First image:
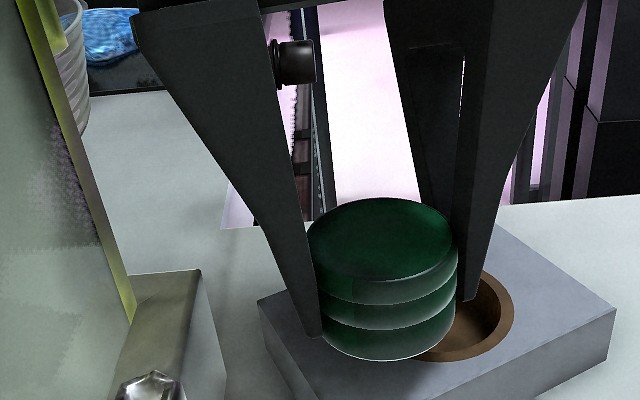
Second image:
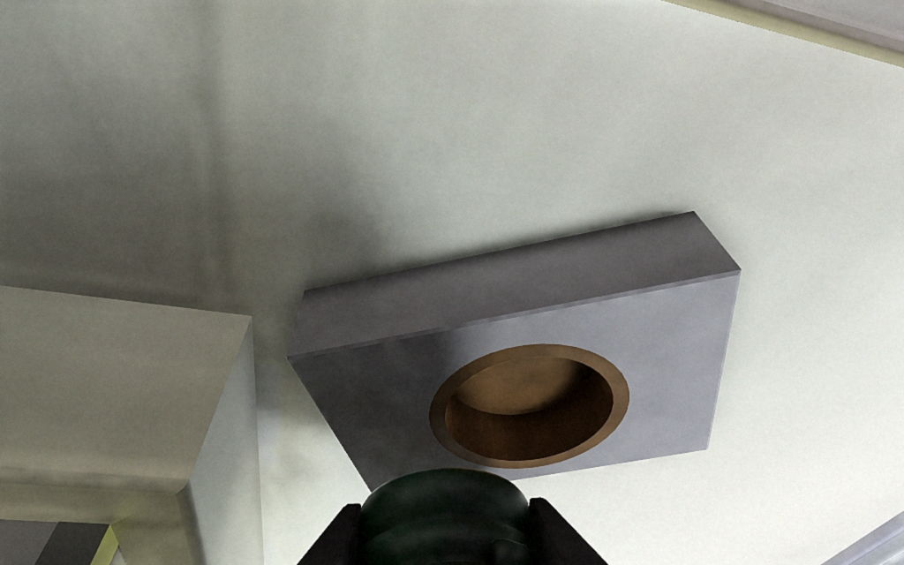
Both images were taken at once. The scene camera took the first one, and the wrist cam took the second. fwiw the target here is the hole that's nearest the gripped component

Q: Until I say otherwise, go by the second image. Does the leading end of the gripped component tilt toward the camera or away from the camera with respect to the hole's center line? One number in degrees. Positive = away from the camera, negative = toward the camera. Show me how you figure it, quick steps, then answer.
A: If it were straight, the gripped component would be seen about 63° from end-on
It's seen about 63° from end-on
Its back end leans 63 - 63 = 0°
Answer: 0
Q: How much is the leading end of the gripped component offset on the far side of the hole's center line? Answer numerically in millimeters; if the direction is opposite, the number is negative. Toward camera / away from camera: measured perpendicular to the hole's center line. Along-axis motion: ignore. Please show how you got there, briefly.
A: The second image: leading end at [444, 512], hole at [528, 413]
The first image: leading end at [382, 310], hole at [434, 304]
Let g be the gap along the axis, d the offset away from the second image's camera, and s the offset to the right in the second image
s ≈ -19.9 mm
In the second image it looks 16.4 mm out along the axis: 0.81 g + 0.58 d + 0.06 s = 16.4
In the first image it looks -1.7 mm out along the axis: 0.75 g - 0.58 d + 0.32 s = -1.7
Solving: g = 14.3 mm, d = 10.4 mm
Answer: 10.4
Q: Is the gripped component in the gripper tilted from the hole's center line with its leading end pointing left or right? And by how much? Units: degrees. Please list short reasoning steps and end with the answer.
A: Leading end at [444, 512]
10 mm back along its center line: [446, 564]
If it were straight, that would be at [446, 564]
The difference has a component of 0.3 px right
At about 5.25 px/mm, that's 0.3 / 5.25 = 0.1 mm
Its back end leans asin(0.1 / 10) = 1° that way, so its leading end points left
Answer: left, 1 degree
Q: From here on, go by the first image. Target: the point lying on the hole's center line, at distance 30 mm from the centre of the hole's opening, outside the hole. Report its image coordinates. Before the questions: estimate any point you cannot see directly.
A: [434, 214]
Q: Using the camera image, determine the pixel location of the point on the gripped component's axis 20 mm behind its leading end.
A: [379, 243]
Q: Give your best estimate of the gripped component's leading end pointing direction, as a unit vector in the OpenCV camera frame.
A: [0.09, 0.85, 0.52]
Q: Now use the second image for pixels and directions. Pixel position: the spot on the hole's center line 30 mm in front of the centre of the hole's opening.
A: [558, 562]
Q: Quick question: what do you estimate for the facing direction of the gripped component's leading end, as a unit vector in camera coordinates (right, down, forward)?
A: [-0.05, -0.62, 0.78]
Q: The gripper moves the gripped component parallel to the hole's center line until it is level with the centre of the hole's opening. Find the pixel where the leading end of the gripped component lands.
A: [442, 451]
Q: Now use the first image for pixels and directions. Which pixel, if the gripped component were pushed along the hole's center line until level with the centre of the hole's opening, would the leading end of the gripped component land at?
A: [385, 352]
